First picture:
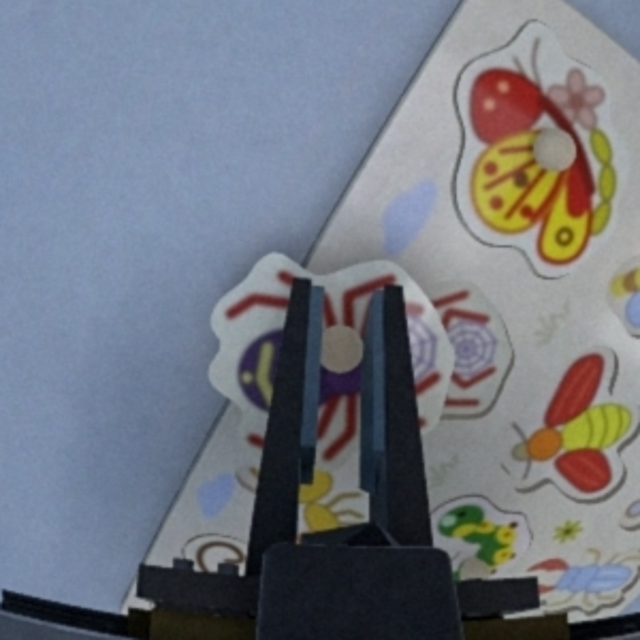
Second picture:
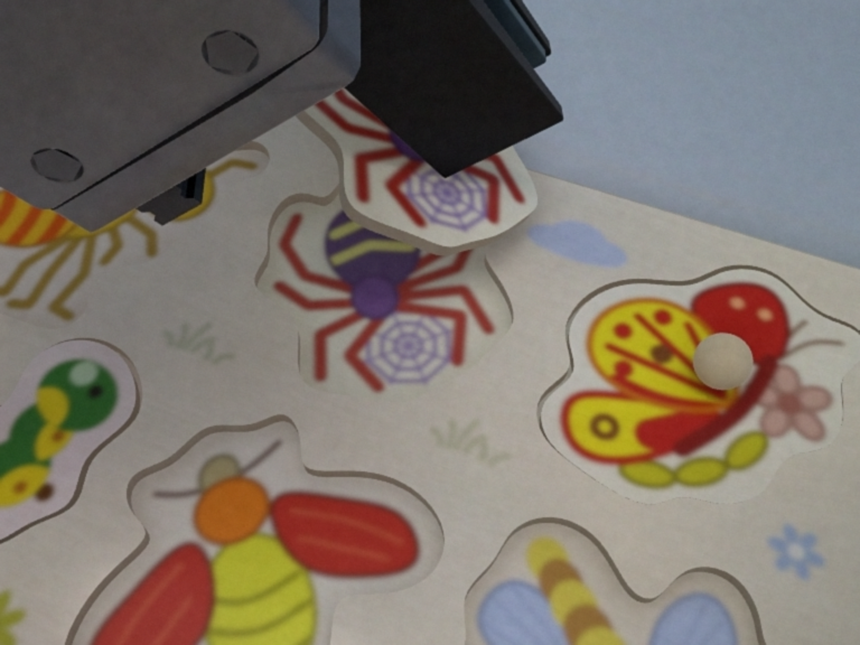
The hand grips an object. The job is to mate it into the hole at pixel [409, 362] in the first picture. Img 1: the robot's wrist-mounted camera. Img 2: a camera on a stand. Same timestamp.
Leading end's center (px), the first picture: [329, 360]
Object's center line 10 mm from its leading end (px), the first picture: [330, 364]
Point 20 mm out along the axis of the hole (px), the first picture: [418, 395]
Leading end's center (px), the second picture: [418, 136]
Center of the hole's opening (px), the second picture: [389, 271]
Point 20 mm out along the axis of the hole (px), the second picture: [385, 218]
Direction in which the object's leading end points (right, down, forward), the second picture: [-0.39, 0.51, 0.76]
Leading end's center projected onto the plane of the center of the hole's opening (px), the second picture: [419, 187]
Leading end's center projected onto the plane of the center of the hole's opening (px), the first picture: [329, 333]

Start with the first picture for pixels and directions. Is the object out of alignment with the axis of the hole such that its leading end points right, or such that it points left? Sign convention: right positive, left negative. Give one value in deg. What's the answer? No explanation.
-4.8

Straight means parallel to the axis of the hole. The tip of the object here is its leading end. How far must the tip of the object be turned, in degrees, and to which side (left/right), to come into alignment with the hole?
4.8 degrees, right

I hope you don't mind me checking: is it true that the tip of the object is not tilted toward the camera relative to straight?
Yes

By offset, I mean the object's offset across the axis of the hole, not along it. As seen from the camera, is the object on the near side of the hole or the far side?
near

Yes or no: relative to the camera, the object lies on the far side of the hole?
No

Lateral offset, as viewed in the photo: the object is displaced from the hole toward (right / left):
Left

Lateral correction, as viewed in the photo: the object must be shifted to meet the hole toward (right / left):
Right
